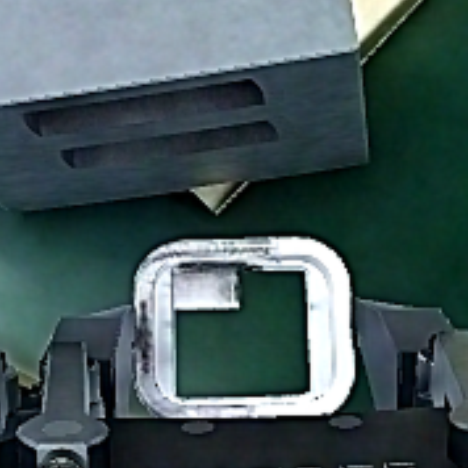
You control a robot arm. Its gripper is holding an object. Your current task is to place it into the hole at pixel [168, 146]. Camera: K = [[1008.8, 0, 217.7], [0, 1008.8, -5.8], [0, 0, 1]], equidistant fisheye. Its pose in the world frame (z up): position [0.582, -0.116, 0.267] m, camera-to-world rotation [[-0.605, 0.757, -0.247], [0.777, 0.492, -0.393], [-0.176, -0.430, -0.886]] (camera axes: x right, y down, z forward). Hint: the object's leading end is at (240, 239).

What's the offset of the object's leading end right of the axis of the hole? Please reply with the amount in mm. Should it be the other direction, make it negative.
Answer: +15.1

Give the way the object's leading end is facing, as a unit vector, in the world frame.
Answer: [-0.78, -0.63, 0.03]

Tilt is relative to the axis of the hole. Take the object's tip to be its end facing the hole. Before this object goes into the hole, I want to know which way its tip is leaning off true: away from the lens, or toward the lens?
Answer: Toward the lens

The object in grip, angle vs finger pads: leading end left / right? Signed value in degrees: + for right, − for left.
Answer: 0

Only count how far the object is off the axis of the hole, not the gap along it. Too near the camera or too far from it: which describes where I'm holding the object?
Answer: Too near the camera.

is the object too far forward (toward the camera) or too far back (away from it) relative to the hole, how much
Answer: too far forward, 11.8 mm

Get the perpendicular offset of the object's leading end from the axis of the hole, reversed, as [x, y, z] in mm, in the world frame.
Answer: [11.6, -12.2, -9.2]

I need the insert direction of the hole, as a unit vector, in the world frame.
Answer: [-0.72, -0.69, 0.00]

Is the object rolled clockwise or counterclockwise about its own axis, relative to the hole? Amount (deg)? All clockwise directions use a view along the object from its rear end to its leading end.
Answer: clockwise, 11°

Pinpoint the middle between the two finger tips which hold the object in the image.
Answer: (242, 315)

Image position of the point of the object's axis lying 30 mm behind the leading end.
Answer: (244, 367)

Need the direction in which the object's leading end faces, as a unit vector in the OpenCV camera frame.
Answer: [-0.02, -0.91, 0.41]

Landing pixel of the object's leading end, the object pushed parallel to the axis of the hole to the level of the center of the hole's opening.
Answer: (227, 124)

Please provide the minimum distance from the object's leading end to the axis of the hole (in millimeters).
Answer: 19.2 mm
